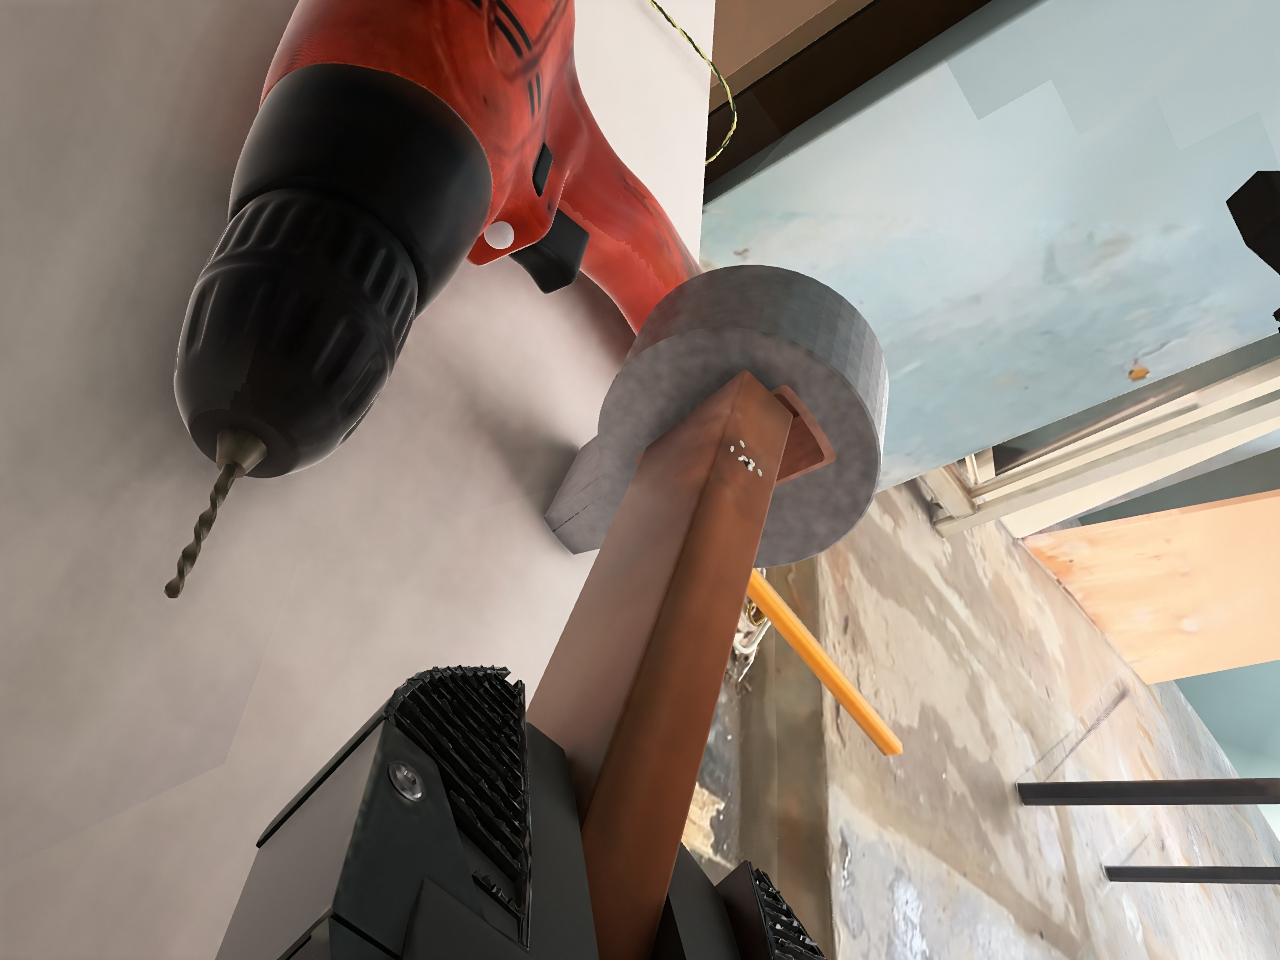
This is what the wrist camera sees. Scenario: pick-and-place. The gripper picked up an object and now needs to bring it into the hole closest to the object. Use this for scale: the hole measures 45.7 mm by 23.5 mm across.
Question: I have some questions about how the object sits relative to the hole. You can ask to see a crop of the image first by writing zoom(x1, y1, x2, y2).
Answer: zoom(350, 150, 1130, 930)
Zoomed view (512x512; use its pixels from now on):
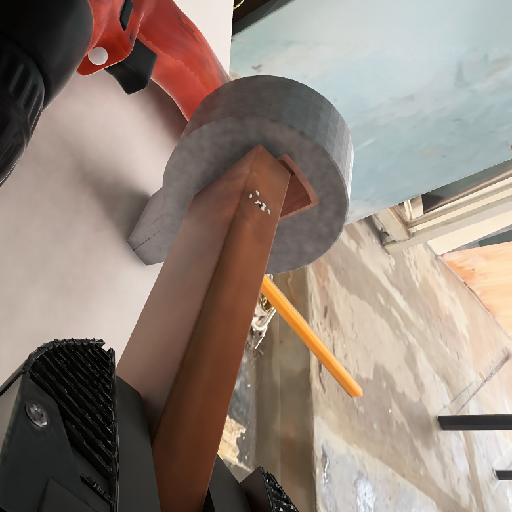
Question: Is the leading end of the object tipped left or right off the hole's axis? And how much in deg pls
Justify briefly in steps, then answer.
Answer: Leading end at (240, 186)
50 mm back along its center line: (213, 261)
If it were straight, that would be at (215, 260)
The difference has a component of 1.6 px left
At about 2.85 px/mm, that's 1.6 / 2.85 = 0.6 mm
Its rear end leans asin(0.6 / 50) = 1° that way, so its leading end points right
=> 1° right
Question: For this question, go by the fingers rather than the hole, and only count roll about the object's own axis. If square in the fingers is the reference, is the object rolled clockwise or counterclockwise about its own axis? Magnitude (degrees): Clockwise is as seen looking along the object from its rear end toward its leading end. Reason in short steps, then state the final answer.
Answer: Across its leading end, its midline runs from (224, 170) to (256, 200)
Square in the fingers, that would run from (224, 171) to (256, 200)
So it's rolled about 1° clockwise
=> 1° clockwise
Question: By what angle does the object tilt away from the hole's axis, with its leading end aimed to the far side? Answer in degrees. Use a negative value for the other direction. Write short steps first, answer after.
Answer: If it were straight, the object would be seen about 34° from end-on
It's seen about 34° from end-on
Its rear end leans 34 - 34 = 0°
=> 0
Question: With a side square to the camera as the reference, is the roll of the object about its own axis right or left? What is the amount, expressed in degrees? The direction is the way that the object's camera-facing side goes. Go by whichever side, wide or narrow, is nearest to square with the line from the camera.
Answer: 28° right
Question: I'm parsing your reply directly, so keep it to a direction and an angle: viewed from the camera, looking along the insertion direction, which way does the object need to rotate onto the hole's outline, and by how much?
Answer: clockwise 12°
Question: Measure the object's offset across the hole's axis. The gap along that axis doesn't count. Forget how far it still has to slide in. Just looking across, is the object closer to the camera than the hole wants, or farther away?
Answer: closer
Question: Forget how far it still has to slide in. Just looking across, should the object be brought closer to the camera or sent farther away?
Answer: farther away
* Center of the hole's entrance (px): (252, 202)
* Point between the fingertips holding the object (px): (158, 427)
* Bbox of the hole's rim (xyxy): [193, 157, 314, 241]
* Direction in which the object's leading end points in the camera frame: [0.25, -0.57, 0.79]
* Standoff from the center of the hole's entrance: 2.0 mm
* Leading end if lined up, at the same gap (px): (251, 204)
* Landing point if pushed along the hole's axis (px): (241, 183)
